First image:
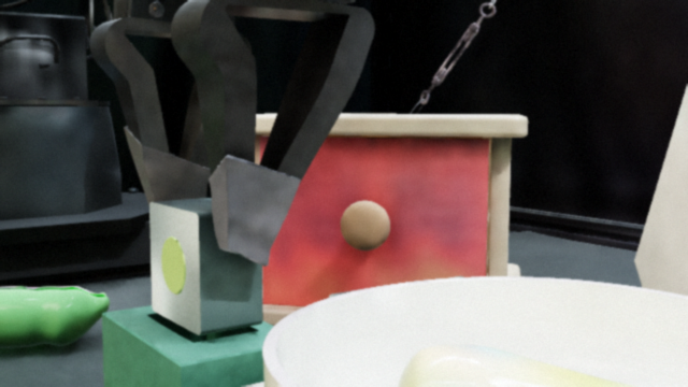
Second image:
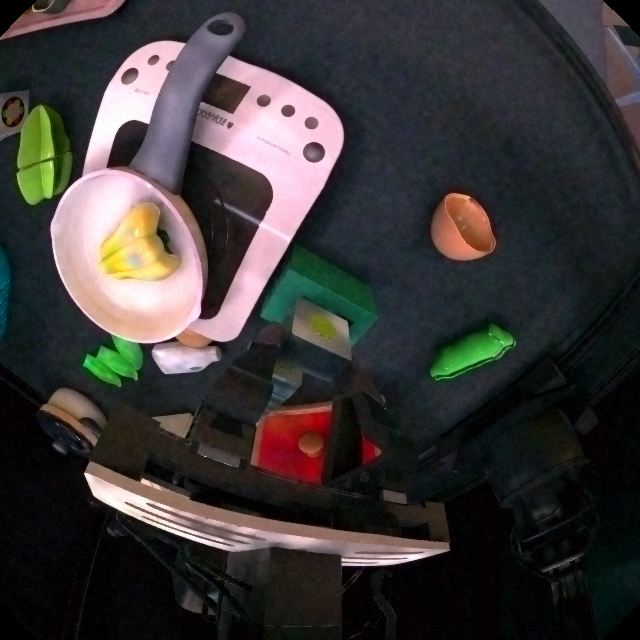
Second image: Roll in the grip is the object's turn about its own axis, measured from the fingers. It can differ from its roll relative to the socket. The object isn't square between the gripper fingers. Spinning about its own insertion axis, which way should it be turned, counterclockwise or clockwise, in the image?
clockwise
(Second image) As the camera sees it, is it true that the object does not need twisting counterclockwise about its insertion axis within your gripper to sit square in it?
Yes
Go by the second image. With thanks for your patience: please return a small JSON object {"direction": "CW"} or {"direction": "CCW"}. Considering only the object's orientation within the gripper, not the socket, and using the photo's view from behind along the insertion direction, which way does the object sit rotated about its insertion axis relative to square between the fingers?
{"direction": "CCW"}
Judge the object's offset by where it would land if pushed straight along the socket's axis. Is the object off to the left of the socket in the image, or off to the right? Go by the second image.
It's off to the left.
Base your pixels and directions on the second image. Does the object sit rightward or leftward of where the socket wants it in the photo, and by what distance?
Leftward, 3.9 mm
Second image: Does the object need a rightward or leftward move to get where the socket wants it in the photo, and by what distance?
Rightward, 3.9 mm
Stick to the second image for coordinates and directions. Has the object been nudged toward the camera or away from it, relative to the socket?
Toward it
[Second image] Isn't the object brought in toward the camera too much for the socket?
Yes
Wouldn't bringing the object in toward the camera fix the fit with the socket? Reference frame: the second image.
No
